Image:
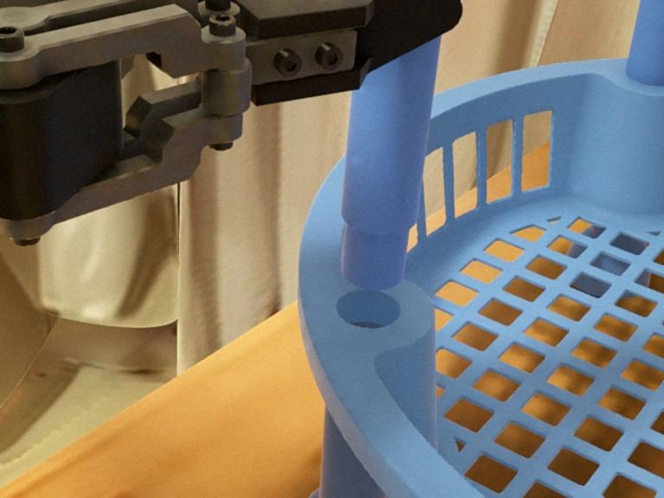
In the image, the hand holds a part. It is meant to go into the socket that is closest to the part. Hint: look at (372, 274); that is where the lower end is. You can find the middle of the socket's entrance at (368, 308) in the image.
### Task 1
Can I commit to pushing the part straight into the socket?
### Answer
Yes. It's lined up and straight, so guide it straight in.
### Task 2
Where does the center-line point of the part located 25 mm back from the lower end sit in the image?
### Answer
(380, 199)
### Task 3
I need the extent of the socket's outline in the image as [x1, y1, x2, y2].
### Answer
[336, 289, 400, 327]
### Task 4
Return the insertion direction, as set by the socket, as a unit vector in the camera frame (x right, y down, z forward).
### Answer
[-0.05, 0.83, 0.55]
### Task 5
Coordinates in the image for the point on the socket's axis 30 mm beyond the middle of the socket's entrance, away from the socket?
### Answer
(375, 221)
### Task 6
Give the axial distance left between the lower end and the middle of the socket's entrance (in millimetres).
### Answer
12.2 mm
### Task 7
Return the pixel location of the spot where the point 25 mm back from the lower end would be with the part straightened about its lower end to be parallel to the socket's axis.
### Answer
(378, 199)
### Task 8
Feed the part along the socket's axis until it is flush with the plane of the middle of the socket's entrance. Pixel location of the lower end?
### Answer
(369, 308)
